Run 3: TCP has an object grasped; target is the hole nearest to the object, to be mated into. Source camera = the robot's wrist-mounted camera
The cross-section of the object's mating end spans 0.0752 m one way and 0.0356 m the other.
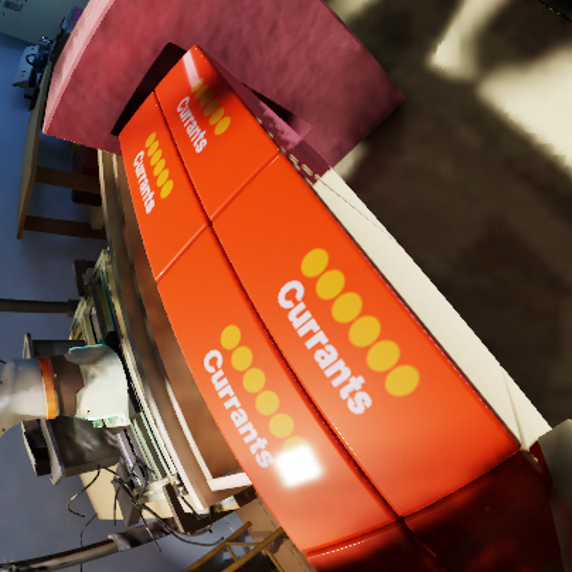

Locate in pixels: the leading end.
[234, 143]
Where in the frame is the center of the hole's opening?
[223, 127]
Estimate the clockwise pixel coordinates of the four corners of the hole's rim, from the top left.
[168, 40], [313, 126], [260, 182], [109, 133]
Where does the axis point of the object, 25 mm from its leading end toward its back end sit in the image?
[264, 188]
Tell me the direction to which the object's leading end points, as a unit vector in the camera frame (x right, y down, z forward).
[-0.54, -0.68, 0.49]
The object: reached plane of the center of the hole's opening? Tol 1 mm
No
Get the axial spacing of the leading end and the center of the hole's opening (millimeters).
11.3
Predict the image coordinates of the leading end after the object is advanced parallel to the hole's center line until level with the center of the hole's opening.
[224, 125]
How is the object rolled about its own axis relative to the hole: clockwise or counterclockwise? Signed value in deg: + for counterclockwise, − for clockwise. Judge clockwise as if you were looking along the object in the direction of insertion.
-9
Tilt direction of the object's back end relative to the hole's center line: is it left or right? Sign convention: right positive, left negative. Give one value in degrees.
4
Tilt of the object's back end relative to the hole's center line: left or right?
Right
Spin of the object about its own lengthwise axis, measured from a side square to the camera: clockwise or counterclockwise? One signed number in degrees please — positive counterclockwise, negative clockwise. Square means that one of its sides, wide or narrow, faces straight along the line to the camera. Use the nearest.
17
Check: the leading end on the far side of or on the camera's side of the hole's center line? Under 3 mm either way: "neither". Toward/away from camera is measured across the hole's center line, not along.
neither
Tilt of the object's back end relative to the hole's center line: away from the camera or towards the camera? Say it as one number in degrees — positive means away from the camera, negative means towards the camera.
-4
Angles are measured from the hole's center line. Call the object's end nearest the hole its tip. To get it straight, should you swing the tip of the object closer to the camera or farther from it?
closer
